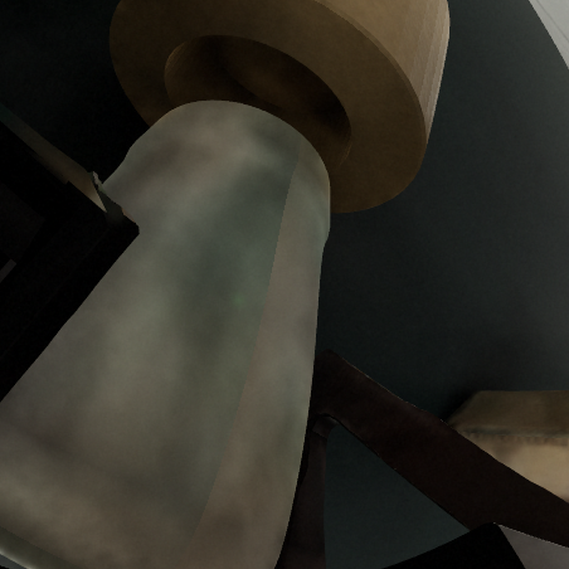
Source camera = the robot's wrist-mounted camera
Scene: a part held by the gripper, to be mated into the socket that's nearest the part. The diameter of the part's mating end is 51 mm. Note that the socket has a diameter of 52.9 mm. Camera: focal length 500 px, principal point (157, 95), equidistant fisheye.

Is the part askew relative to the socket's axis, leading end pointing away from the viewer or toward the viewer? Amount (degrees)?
15 degrees away
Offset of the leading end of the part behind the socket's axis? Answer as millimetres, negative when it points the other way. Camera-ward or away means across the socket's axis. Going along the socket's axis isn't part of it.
-0.5
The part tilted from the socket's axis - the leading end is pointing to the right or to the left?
Left
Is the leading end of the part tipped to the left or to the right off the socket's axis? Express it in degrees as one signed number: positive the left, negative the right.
4
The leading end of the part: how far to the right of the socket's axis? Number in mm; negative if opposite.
3.6
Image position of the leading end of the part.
(234, 179)
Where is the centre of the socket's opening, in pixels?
(253, 115)
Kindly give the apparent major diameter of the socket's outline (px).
204
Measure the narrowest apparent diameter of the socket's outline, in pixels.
119
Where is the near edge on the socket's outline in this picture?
(284, 52)
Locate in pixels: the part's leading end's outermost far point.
(207, 228)
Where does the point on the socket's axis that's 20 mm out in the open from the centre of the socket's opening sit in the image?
(219, 175)
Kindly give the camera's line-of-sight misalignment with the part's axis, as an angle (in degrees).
48
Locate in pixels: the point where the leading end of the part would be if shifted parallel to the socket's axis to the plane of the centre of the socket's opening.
(266, 120)
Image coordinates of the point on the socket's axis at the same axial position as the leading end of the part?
(221, 172)
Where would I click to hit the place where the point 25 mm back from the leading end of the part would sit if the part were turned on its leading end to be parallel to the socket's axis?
(184, 267)
